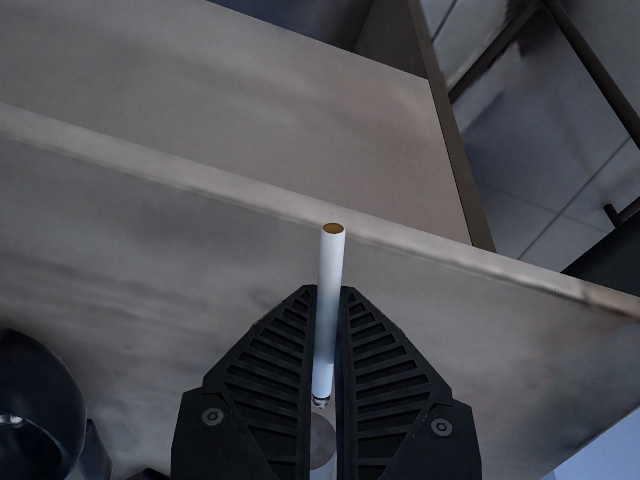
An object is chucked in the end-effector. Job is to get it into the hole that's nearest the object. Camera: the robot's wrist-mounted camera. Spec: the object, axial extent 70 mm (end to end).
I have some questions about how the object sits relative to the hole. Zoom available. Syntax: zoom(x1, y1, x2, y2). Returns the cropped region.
zoom(210, 290, 370, 450)
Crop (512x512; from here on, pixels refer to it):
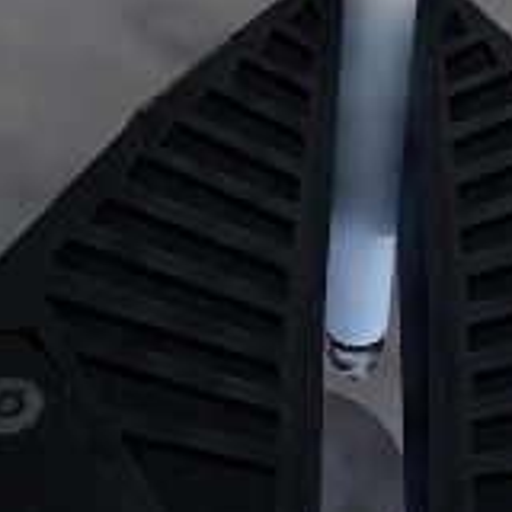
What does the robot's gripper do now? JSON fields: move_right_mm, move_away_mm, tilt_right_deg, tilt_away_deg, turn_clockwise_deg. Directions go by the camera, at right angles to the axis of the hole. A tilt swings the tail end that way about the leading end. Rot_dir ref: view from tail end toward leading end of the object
{"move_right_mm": -4.0, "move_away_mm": -0.3, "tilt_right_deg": 1, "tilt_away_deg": -8, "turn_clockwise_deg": 0}
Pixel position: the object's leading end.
(352, 368)
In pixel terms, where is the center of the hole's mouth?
(304, 479)
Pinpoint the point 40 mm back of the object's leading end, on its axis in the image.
(374, 76)
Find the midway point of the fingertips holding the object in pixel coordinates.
(371, 106)
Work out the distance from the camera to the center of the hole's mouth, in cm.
21.4 cm
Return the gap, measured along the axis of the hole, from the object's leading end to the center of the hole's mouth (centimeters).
2.3 cm
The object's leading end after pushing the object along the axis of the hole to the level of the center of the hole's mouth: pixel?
(339, 480)
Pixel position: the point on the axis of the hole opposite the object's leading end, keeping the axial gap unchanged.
(313, 366)
